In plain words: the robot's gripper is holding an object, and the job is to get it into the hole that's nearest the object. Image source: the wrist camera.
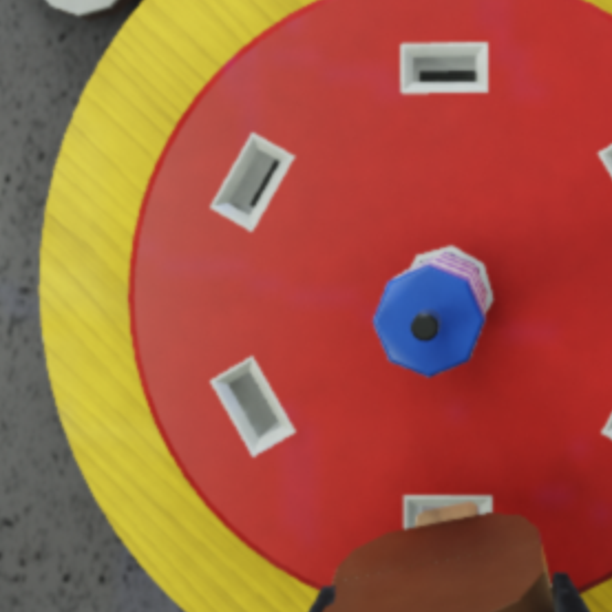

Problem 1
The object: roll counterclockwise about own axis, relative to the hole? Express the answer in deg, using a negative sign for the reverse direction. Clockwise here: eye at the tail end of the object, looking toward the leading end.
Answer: +12
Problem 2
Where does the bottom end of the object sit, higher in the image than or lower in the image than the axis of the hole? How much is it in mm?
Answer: Higher, 4.6 mm
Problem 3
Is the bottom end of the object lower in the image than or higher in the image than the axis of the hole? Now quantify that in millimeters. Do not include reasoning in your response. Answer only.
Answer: Higher, 4.6 mm
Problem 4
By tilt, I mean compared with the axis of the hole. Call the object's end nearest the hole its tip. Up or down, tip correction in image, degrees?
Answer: Down 5°
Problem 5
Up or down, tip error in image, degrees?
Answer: Up 5°
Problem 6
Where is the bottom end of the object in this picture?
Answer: (449, 509)
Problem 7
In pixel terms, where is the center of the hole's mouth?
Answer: (448, 521)
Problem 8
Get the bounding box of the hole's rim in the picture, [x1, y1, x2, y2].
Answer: [410, 502, 485, 540]
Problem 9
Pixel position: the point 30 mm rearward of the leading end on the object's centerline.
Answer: (441, 593)
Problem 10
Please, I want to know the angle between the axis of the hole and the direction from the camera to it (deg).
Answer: 15 degrees
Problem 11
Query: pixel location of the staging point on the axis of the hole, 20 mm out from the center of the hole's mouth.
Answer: (443, 559)
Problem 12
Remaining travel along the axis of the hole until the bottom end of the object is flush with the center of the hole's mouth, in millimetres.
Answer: Hard to tell from nearly end-on: probably 7 to 26 mm. A side view would settle it.
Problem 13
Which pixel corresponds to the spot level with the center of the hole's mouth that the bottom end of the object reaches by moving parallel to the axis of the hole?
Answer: (451, 492)
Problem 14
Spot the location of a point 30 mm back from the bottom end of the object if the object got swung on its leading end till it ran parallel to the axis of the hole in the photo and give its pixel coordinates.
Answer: (441, 573)
